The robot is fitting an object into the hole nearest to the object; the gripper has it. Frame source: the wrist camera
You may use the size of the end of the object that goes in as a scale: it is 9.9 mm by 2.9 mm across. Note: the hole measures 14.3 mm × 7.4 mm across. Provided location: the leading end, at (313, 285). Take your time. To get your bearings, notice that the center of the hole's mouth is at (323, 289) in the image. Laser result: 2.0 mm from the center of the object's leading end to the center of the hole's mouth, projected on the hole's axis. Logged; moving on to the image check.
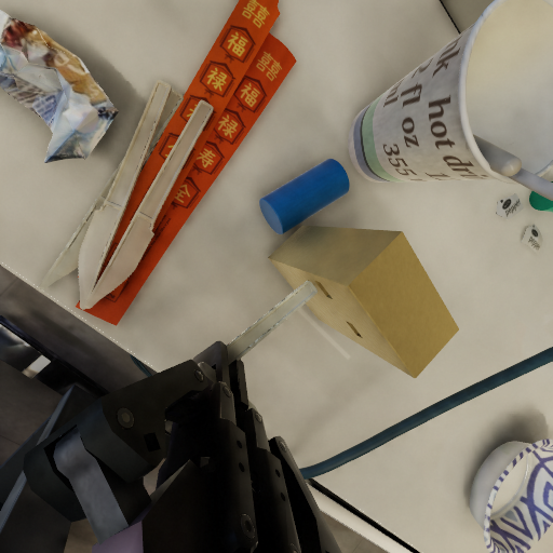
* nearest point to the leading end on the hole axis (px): (321, 292)

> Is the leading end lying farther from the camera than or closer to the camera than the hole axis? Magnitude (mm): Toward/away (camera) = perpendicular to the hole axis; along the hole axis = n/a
Unclear from this view: probably between 8.0 mm closer and 4.0 mm farther. A closer look or another angle would help.

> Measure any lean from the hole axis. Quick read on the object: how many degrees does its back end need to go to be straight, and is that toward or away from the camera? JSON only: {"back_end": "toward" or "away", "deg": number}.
{"back_end": "toward", "deg": 10}

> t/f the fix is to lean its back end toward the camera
true
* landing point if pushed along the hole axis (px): (315, 283)
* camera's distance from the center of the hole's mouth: 18.6 cm

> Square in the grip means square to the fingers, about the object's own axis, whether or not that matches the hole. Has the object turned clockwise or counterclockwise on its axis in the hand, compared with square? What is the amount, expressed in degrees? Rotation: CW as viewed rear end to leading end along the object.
Unclear from this view: probably between 0° and 30° counterclockwise. I'd look again from closer, or from another side.
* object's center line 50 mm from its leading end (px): (248, 339)
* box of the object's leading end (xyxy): [308, 278, 319, 291]

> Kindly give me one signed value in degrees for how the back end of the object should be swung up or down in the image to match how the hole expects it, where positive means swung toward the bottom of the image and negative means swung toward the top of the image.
+5°

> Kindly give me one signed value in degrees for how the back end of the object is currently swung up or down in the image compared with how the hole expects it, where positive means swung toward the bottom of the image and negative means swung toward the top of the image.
-5°
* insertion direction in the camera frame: [0.72, -0.68, 0.16]

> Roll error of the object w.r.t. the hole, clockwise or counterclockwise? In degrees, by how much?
Hard to tell from this view: somewhere between 11° counterclockwise and 41° counterclockwise. I'd look again from closer, or from another side.
